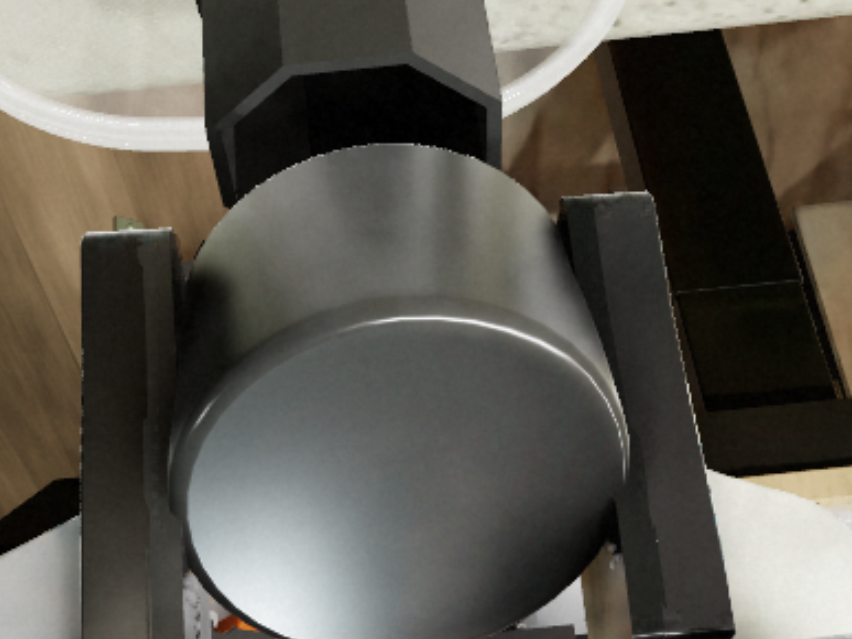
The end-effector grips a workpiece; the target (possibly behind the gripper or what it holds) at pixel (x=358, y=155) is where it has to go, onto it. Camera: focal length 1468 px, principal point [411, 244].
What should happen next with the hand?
Tilt the workpiece's back end 25° away from the viewer, pivoting on its leading end. Then push it straight on.
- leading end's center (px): [380, 316]
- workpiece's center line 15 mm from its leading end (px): [393, 421]
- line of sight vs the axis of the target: 52°
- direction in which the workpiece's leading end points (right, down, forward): [-0.09, -0.51, 0.86]

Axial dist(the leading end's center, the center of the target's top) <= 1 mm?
no
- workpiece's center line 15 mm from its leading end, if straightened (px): [397, 472]
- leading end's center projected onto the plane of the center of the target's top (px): [362, 155]
